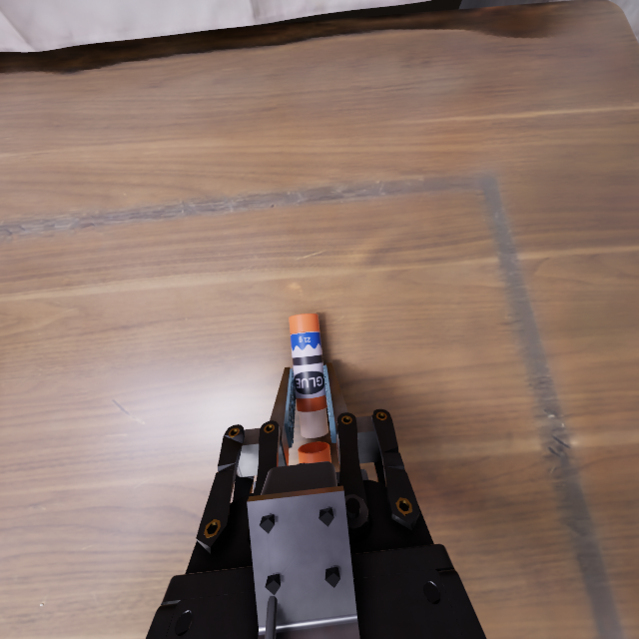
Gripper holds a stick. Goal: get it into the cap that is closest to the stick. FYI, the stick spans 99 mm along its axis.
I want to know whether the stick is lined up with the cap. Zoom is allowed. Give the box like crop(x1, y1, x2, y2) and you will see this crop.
crop(250, 340, 390, 480)
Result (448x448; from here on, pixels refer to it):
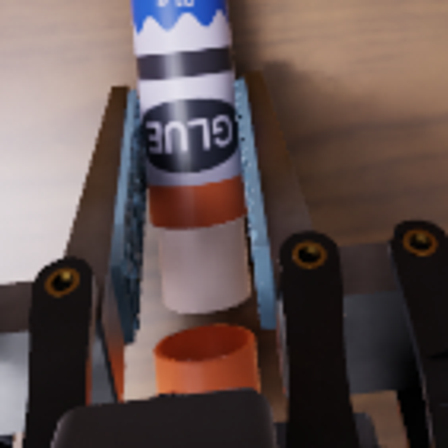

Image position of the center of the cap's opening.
[204, 342]

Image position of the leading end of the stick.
[207, 296]

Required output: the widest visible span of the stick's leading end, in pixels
87

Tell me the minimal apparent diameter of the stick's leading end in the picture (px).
31

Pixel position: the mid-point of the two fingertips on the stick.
[191, 121]

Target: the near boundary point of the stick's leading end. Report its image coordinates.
[209, 312]

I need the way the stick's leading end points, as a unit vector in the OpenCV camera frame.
[0.10, 0.99, -0.13]

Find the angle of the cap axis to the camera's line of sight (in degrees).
72

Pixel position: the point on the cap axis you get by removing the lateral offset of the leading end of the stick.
[200, 299]

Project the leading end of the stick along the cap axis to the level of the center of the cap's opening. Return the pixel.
[211, 339]

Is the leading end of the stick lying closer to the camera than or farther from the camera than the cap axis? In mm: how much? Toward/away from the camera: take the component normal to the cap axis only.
Hard to tell from this view: somewhere between 2 mm closer and 8 mm farther. A closer look or another angle would help.

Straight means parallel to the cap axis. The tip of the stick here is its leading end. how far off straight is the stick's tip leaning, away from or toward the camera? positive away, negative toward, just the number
+3°
